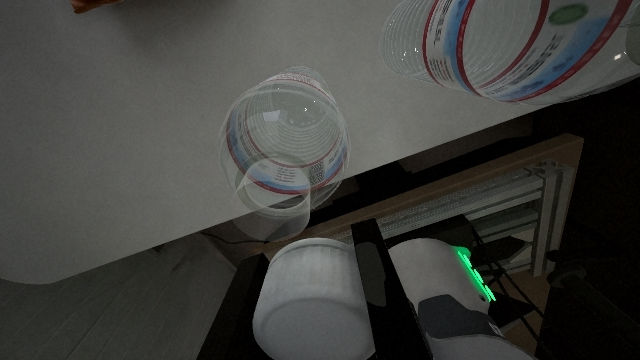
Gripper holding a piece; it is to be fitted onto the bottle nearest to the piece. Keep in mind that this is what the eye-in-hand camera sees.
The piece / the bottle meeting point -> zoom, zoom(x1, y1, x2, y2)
zoom(150, 50, 440, 340)
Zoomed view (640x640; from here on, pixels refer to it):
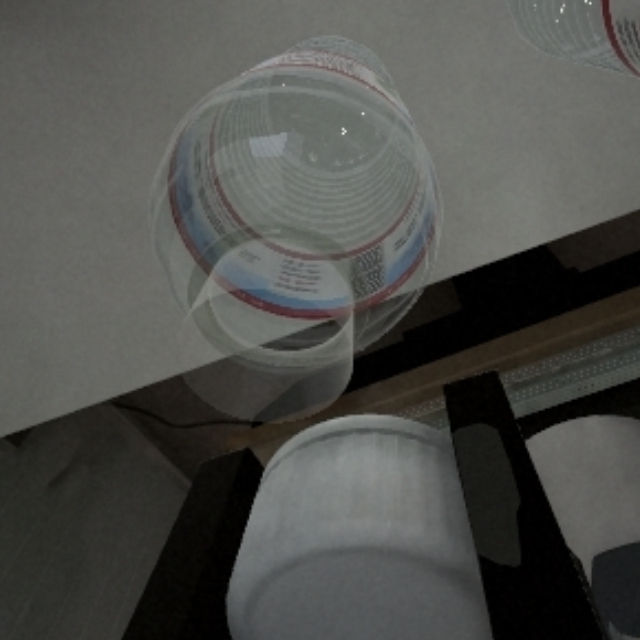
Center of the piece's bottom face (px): (373, 508)
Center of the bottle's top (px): (280, 308)
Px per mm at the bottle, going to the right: 6.1
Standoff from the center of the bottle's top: 29.3 mm
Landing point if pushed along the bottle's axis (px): (368, 353)
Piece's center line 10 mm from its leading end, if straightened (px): (376, 598)

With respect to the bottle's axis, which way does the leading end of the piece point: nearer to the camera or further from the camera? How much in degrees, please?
9° further

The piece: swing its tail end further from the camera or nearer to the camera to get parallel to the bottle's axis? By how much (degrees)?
9° further

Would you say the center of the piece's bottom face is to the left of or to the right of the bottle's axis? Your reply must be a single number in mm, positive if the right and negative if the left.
15.8

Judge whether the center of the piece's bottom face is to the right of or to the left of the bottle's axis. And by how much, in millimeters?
15.8 mm right

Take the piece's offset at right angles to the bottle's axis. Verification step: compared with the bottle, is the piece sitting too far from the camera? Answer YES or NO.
YES

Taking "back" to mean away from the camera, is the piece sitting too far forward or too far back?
too far back

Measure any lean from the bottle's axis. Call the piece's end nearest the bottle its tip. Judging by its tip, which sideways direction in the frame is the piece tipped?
Right

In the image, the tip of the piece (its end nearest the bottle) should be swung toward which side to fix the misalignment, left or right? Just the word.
left
